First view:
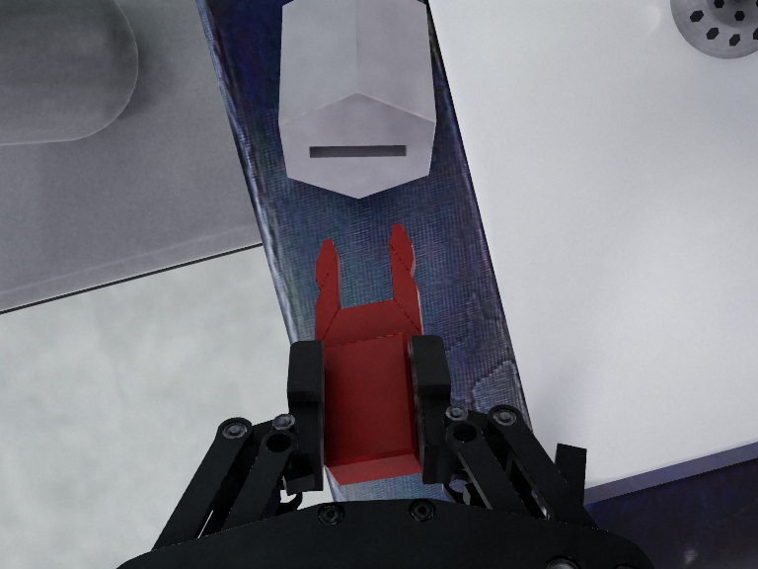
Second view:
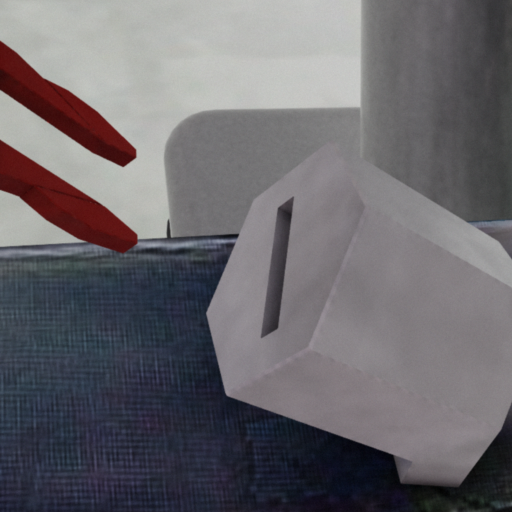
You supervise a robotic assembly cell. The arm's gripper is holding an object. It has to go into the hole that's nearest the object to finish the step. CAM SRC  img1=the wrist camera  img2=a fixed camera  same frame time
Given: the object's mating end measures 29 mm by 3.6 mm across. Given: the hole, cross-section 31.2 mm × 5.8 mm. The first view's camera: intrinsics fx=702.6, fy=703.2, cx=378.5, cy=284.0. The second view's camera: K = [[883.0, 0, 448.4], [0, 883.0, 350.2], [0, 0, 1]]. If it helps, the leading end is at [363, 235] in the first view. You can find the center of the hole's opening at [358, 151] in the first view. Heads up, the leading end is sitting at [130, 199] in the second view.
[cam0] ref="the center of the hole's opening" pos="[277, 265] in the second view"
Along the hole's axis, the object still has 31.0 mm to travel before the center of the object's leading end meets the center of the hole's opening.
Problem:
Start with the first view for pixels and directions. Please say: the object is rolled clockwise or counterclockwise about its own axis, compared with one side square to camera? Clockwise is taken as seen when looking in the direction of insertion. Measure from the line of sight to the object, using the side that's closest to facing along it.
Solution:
counterclockwise
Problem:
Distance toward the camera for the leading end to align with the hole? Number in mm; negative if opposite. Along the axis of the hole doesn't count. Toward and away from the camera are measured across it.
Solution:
0.2
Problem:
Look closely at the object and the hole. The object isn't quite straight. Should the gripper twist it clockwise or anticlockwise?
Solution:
clockwise
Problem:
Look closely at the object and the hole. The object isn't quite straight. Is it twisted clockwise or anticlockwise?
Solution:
anticlockwise
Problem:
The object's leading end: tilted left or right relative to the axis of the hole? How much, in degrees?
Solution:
left, 1°
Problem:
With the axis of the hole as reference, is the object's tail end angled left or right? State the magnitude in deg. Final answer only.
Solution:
right, 1°
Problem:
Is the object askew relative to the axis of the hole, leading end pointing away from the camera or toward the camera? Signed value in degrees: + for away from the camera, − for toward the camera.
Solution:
14
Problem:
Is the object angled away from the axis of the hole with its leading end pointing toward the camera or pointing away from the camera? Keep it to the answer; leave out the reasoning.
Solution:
away
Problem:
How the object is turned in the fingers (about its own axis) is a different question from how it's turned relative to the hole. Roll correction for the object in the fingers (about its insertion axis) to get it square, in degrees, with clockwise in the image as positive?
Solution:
15°
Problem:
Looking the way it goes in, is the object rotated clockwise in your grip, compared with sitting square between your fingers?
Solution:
No
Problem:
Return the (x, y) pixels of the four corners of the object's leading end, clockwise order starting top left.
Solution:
[322, 239], [401, 222], [404, 230], [326, 247]
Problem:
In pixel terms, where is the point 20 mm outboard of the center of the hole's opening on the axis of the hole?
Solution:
[359, 204]
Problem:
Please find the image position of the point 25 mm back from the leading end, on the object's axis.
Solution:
[366, 299]
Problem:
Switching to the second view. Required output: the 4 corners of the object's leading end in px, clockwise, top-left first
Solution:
[123, 158], [137, 148], [138, 245], [123, 256]
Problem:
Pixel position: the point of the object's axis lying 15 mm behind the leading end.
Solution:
[57, 151]
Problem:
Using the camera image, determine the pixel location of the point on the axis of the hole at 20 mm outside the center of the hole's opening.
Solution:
[187, 221]
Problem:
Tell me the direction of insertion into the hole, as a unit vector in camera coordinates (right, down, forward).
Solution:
[0.71, 0.34, 0.61]
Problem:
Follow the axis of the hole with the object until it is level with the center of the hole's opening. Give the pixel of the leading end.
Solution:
[276, 269]
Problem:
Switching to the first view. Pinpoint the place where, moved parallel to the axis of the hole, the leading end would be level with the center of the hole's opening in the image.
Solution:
[360, 151]
